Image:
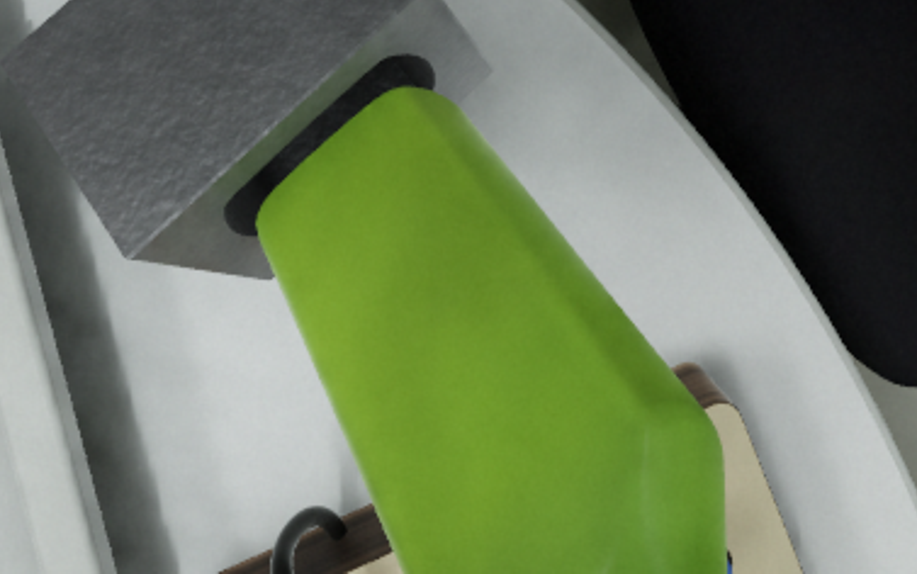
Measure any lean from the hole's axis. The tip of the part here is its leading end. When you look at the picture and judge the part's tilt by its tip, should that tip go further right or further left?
The tip should go further left.

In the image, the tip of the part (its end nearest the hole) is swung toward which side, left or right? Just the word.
right

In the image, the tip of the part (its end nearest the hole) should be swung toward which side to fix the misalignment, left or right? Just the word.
left

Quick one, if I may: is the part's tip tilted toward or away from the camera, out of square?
Away

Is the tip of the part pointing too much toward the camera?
No

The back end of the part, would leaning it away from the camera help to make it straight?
Yes
